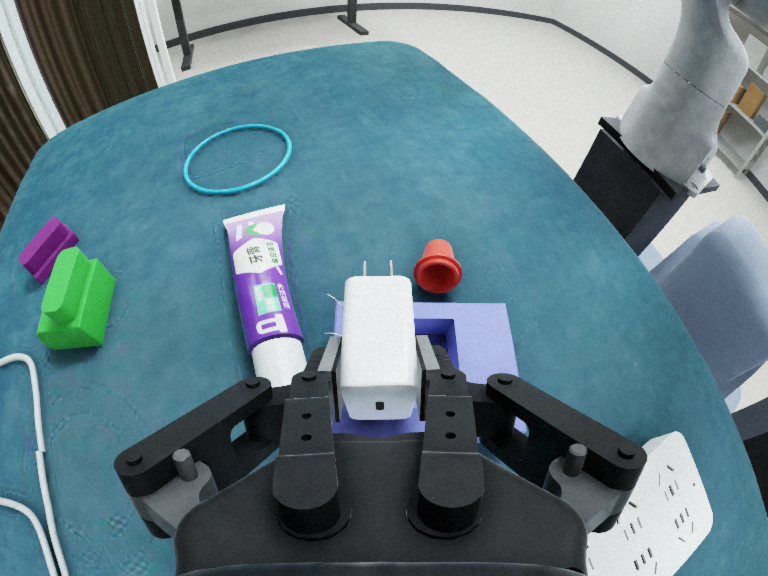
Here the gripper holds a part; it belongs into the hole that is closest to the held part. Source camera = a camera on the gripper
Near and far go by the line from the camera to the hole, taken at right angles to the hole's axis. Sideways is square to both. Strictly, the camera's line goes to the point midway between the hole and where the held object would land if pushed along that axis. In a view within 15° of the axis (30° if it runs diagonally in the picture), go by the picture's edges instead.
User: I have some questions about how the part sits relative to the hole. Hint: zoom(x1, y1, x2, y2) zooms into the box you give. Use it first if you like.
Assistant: zoom(230, 180, 520, 470)
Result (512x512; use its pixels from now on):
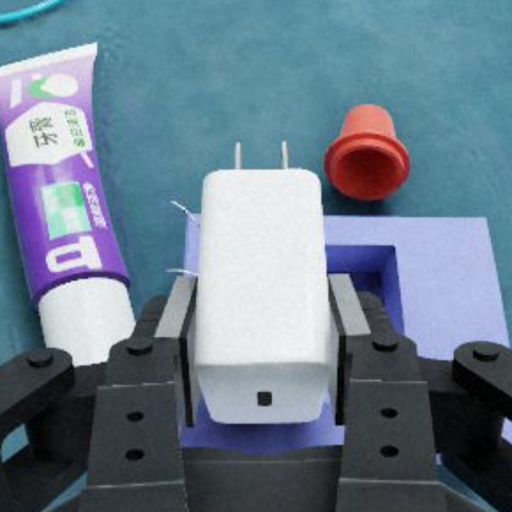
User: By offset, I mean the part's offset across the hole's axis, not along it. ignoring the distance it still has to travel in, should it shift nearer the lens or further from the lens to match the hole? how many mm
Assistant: further from the lens, 18 mm
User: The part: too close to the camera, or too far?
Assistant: Too close
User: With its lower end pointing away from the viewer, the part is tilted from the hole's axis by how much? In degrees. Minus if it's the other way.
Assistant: -2.9
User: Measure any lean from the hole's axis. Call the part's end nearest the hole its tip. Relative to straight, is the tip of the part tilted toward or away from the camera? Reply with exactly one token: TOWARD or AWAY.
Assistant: TOWARD
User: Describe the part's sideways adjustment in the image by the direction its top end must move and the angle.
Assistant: Right, 4.8°
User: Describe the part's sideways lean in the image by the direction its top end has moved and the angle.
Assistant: Left, 4.8°
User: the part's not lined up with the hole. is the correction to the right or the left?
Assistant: to the right
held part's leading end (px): [264, 341]
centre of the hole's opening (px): [354, 319]
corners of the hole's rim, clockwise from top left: [301, 244], [395, 244], [411, 399], [308, 403]
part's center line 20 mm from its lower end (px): [263, 312]
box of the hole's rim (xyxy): [301, 244, 411, 403]
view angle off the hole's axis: 22.6 degrees
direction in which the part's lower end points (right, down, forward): [0.00, 0.59, 0.81]
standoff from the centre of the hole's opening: 5 mm
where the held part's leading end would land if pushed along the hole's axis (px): [263, 345]
